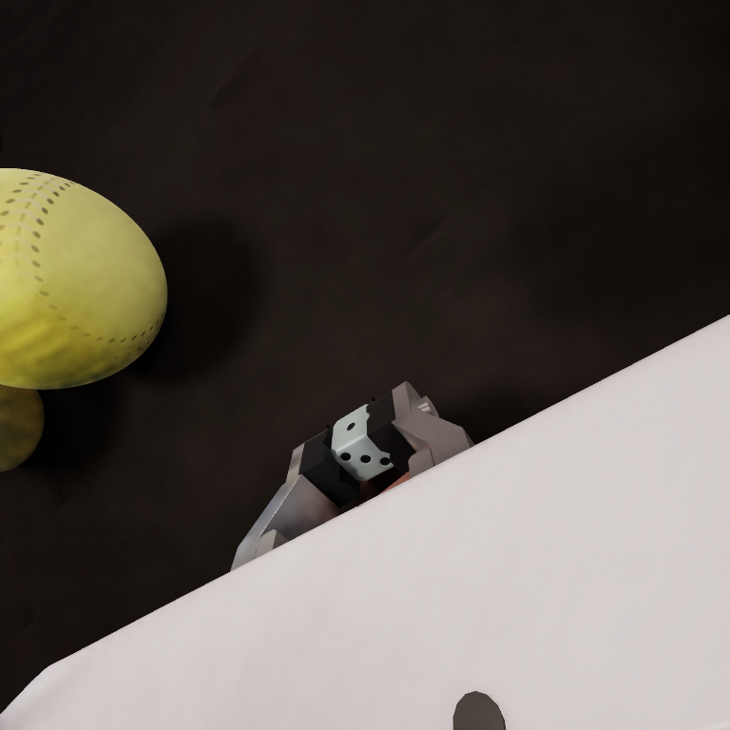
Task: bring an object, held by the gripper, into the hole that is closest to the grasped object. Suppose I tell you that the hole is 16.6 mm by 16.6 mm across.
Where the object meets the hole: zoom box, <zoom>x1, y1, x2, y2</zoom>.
<zoom>320, 400, 470, 550</zoom>
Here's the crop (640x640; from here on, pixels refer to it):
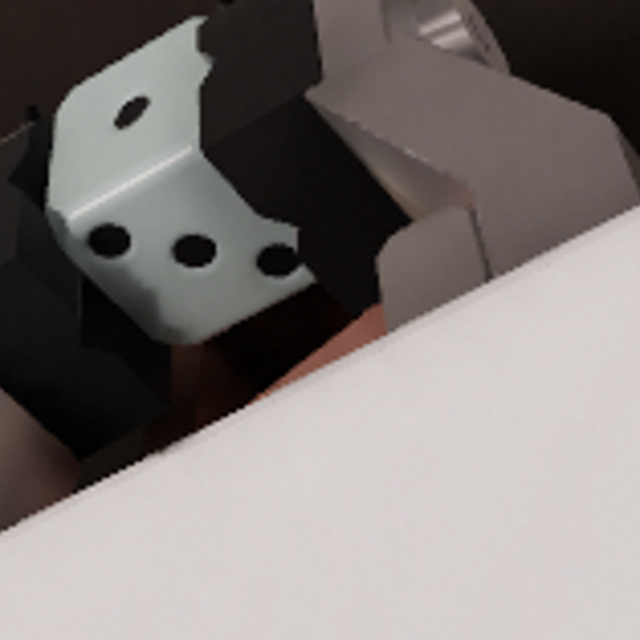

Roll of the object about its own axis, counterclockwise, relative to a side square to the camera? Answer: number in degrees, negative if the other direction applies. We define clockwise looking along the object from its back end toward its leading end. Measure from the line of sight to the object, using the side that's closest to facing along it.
-26

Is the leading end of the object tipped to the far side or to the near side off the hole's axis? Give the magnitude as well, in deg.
17 deg to the far side

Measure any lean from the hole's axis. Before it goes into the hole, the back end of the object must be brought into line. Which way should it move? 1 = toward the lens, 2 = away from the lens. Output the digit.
2

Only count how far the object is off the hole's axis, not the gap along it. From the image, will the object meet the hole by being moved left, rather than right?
Yes

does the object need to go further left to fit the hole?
yes

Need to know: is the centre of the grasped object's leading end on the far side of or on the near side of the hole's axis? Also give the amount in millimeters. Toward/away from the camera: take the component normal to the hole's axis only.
0 mm

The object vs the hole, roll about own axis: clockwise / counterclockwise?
Clockwise

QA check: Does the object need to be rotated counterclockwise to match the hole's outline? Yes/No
Yes
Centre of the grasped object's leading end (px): (254, 243)
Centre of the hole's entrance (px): (281, 321)
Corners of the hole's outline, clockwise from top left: (203, 333), (359, 210), (371, 308), (193, 446)
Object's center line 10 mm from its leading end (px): (177, 160)
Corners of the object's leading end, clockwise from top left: (171, 219), (333, 129), (352, 272), (169, 367)
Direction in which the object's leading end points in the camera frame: [0.58, 0.71, 0.39]
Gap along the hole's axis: 6 mm
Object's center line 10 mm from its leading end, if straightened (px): (167, 148)
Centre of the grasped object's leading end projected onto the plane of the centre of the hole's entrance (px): (305, 298)
